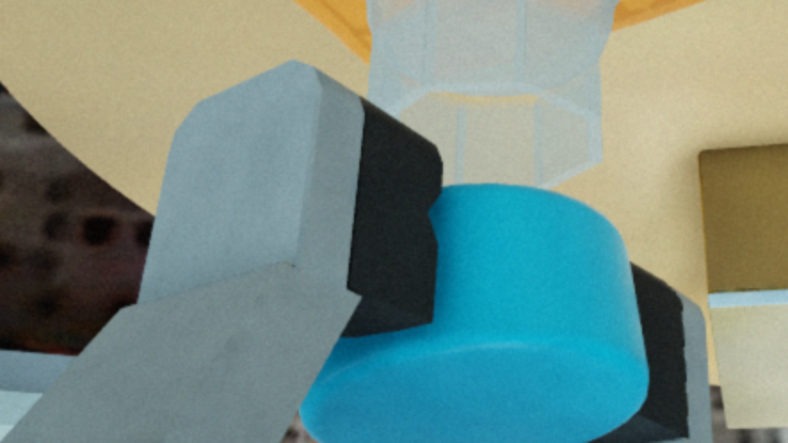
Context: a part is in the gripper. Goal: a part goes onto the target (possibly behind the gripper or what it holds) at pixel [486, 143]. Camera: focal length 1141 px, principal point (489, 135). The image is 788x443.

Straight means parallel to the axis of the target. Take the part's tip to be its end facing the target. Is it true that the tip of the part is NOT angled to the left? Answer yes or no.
no
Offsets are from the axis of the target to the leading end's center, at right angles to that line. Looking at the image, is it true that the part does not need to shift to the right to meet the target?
No
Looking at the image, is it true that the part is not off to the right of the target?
Yes
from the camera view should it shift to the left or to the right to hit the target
to the right
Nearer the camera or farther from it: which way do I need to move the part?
Farther from it.
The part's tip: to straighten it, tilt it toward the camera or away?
Toward, by 5°.
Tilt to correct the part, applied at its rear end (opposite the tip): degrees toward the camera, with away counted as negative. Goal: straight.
-5°
